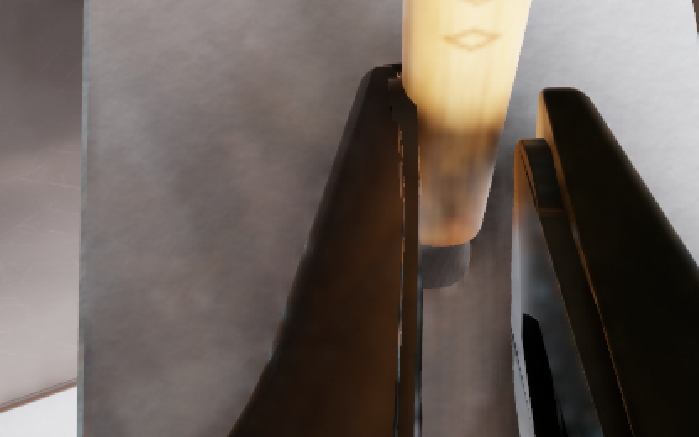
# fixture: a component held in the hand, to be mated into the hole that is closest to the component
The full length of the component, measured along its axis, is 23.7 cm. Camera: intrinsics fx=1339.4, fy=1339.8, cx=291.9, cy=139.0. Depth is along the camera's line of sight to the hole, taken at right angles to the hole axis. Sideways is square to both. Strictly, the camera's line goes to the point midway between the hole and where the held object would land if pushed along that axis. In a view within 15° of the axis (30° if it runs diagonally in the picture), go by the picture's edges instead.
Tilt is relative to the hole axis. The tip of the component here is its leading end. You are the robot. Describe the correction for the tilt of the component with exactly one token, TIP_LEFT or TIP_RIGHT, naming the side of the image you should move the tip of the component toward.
TIP_LEFT
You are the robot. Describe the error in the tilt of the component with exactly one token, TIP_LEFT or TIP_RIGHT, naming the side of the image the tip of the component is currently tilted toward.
TIP_RIGHT
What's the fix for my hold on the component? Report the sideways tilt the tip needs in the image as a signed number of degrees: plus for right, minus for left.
-5°
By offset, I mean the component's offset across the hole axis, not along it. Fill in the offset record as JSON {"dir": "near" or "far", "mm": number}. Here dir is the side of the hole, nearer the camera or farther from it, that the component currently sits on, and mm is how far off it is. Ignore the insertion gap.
{"dir": "far", "mm": 2.3}
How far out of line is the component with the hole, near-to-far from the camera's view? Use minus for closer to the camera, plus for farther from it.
+2.3 mm
